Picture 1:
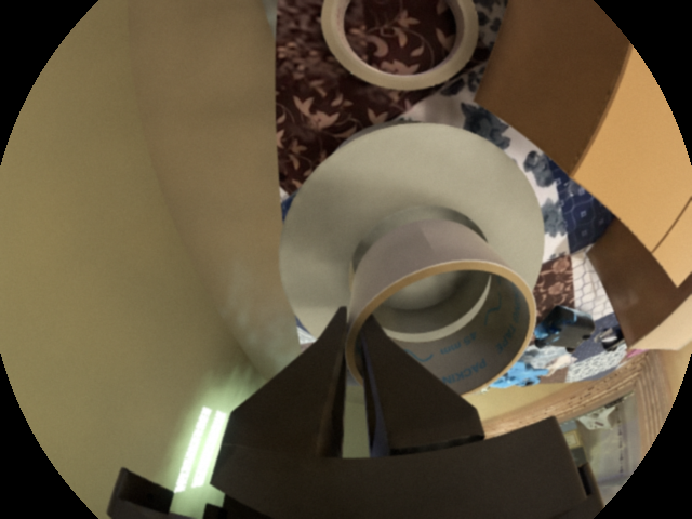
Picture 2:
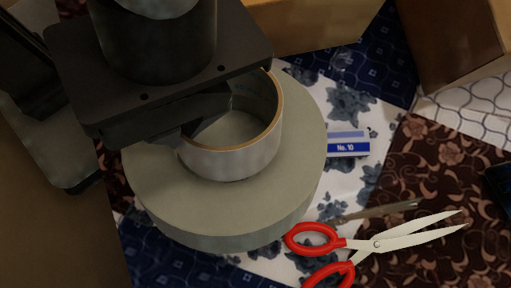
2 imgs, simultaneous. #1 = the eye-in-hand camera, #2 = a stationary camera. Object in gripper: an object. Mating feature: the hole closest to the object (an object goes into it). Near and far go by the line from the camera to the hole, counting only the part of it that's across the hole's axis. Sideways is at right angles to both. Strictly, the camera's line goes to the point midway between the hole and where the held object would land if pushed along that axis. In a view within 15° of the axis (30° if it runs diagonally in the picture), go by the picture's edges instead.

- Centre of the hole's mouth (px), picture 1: [423, 279]
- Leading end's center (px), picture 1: [427, 292]
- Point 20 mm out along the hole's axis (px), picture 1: [430, 299]
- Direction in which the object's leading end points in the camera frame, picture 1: [0.09, -0.43, 0.90]
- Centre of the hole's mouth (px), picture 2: [224, 135]
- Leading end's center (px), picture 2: [228, 133]
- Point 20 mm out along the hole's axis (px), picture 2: [223, 121]
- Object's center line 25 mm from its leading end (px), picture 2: [225, 115]
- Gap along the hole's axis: 7.6 mm
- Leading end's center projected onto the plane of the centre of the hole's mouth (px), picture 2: [228, 138]
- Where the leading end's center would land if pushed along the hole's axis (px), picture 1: [425, 285]
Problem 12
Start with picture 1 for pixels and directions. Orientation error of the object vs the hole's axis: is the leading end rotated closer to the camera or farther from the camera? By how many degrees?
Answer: Farther, 1.1°
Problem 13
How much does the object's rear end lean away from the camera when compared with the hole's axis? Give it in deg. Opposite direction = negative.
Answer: -1.1
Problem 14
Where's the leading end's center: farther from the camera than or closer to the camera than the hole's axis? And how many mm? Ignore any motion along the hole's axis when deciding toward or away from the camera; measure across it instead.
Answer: Farther, 4.2 mm
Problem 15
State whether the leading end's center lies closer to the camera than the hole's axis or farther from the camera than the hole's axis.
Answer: Farther
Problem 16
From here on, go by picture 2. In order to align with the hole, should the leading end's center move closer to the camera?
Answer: No
